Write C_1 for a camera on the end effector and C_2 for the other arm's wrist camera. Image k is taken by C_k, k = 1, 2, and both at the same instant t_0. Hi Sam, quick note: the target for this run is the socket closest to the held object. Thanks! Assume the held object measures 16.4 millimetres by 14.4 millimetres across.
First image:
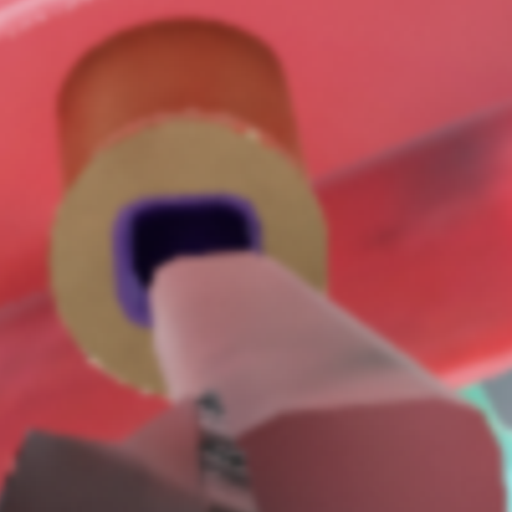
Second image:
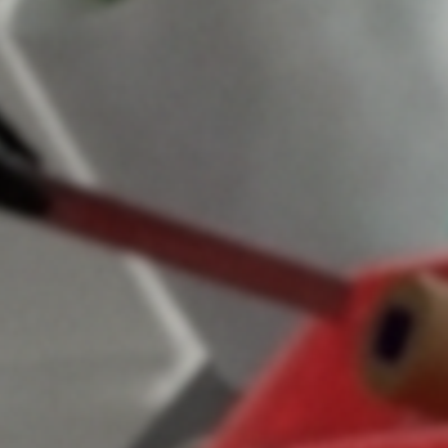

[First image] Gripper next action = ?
Tilt the held object's rear end 4° to the left and 3° toward the bottom of the picture, pivoting on its leading end. Shift the held object 0.40 cm to the left and 0.38 cm toward the top of the picture. Then push it straight in.

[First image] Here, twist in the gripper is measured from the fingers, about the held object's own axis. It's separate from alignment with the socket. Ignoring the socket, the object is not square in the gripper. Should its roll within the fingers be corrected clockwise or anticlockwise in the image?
Clockwise
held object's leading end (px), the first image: (218, 312)
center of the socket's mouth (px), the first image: (188, 260)
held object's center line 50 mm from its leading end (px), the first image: (255, 365)
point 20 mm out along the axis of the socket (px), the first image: (185, 282)
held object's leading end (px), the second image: (340, 298)
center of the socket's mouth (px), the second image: (393, 334)
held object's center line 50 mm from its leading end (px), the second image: (197, 250)
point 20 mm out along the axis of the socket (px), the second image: (341, 314)
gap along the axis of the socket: 1.99 cm
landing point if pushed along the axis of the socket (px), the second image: (392, 319)
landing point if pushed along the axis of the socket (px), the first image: (218, 289)

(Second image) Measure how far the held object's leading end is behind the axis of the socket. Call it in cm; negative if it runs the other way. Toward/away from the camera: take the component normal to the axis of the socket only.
0.38

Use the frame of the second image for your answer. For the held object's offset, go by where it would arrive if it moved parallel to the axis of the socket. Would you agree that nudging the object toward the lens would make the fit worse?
No
